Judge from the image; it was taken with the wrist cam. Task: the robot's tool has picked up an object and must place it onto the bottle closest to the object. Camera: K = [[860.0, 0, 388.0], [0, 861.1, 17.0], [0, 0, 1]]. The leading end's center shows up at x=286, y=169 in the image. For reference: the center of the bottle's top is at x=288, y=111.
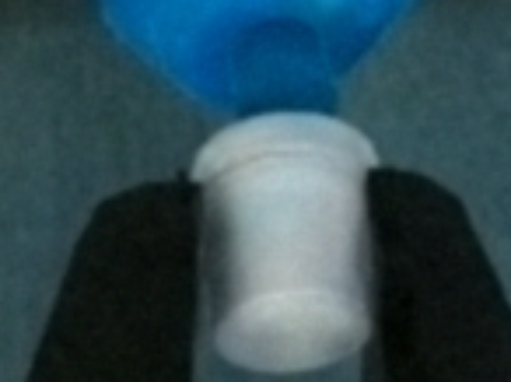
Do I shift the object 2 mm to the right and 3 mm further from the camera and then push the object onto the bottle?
Not yet. Swing the object's rear end 6° to the right, pivoting on its leading end. Then make that move, and slide it straight on.

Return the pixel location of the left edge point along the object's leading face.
x=194, y=180

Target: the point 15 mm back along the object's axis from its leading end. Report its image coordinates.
x=290, y=268

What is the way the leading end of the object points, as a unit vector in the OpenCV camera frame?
[-0.12, -0.68, 0.72]

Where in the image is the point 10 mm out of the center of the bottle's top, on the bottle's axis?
x=298, y=164

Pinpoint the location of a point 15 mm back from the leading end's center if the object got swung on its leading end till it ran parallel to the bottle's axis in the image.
x=303, y=265

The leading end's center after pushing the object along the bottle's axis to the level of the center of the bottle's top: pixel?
x=273, y=102

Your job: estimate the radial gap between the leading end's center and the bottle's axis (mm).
3 mm
